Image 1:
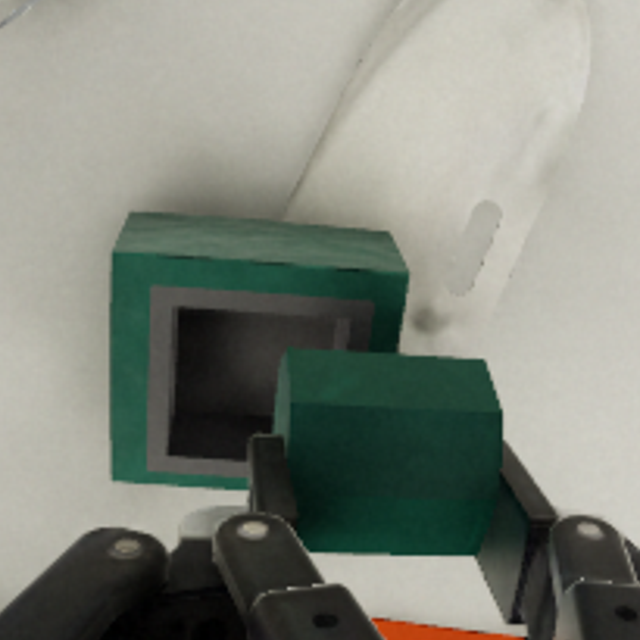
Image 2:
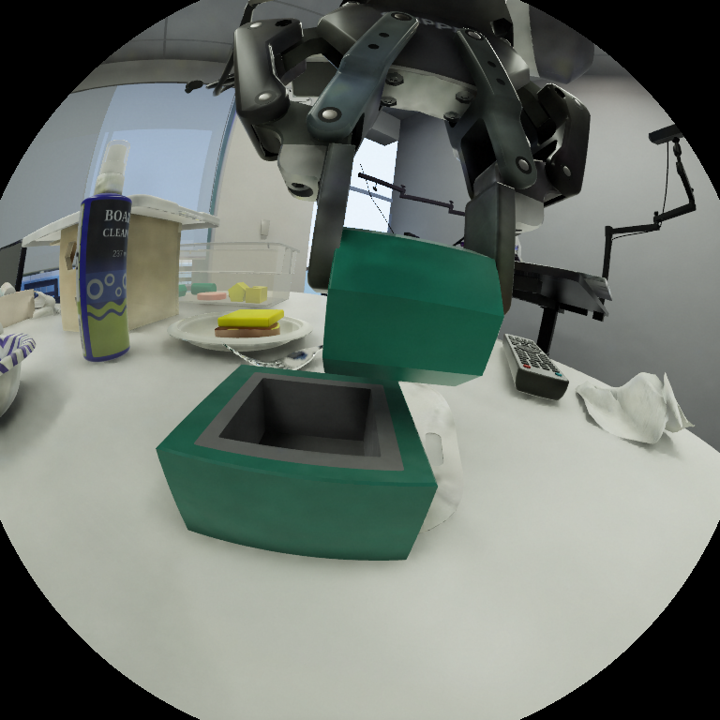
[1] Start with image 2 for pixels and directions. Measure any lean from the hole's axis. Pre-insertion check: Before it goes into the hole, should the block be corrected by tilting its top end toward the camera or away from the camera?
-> Its top end should be tilted 12° away from the camera.

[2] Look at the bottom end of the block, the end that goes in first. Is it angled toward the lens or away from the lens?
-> away

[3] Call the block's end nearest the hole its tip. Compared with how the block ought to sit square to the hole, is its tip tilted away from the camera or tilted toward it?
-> Away from the camera

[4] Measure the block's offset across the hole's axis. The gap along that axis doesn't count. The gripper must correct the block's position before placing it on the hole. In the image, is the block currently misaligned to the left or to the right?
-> To the right

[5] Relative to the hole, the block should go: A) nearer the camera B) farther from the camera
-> A
